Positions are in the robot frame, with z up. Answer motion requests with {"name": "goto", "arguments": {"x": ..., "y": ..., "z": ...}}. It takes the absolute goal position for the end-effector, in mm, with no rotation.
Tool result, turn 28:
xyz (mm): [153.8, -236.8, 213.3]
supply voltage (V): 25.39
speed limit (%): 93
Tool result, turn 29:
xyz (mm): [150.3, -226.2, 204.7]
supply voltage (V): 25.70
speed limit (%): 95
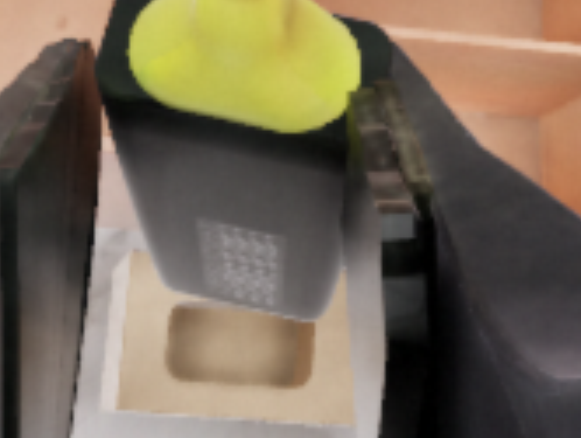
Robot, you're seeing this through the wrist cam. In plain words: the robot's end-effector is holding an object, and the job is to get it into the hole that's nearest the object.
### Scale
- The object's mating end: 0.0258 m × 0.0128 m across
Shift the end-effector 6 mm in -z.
{"name": "goto", "arguments": {"x": 150.3, "y": -226.2, "z": 198.7}}
